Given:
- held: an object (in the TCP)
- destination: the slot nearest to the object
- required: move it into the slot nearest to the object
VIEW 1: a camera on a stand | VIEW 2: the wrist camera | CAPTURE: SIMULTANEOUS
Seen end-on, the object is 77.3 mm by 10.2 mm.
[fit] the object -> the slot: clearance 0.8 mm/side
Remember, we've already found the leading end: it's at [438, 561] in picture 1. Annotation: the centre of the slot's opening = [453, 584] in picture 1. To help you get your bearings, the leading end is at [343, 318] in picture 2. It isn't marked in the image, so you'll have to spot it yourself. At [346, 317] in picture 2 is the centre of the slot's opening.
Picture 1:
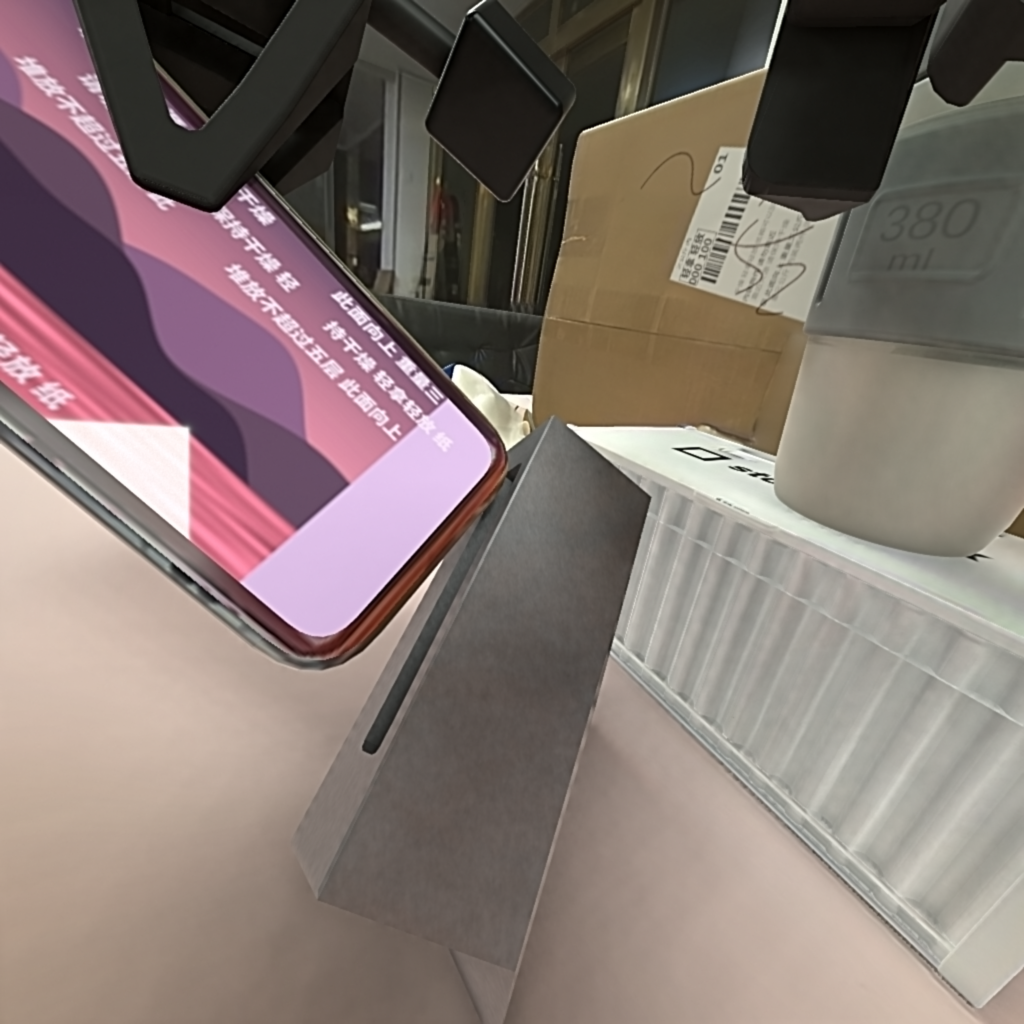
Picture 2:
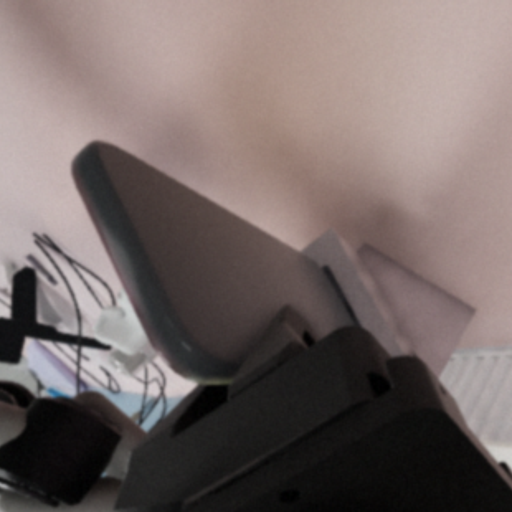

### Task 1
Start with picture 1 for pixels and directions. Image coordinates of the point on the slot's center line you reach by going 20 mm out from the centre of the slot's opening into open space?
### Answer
[383, 539]

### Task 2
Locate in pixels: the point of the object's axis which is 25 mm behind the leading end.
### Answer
[361, 487]

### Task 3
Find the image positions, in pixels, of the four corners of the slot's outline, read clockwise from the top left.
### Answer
[503, 474], [524, 459], [375, 756], [359, 749]

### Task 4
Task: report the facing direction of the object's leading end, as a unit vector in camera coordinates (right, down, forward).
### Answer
[0.68, 0.70, 0.20]

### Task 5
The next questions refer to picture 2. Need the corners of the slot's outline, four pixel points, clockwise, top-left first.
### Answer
[313, 274], [327, 263], [382, 365], [366, 375]

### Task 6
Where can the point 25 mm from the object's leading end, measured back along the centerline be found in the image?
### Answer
[327, 313]

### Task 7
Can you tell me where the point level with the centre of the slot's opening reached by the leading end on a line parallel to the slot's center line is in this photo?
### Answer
[347, 321]

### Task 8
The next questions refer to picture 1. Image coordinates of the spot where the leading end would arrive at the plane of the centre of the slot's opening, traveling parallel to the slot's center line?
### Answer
[459, 574]

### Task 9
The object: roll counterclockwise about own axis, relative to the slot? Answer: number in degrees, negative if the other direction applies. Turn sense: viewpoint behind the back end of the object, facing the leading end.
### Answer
-1

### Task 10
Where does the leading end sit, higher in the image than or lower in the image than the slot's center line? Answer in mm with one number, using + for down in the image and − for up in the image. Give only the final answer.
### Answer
-2.7

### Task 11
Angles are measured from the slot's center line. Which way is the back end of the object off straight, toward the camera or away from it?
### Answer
Away from the camera, by 3°.

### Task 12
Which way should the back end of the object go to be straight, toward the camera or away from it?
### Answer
Toward the camera, by 3°.

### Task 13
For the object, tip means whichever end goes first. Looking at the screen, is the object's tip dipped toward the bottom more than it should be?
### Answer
Yes

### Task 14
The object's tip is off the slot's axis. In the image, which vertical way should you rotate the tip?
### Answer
Up
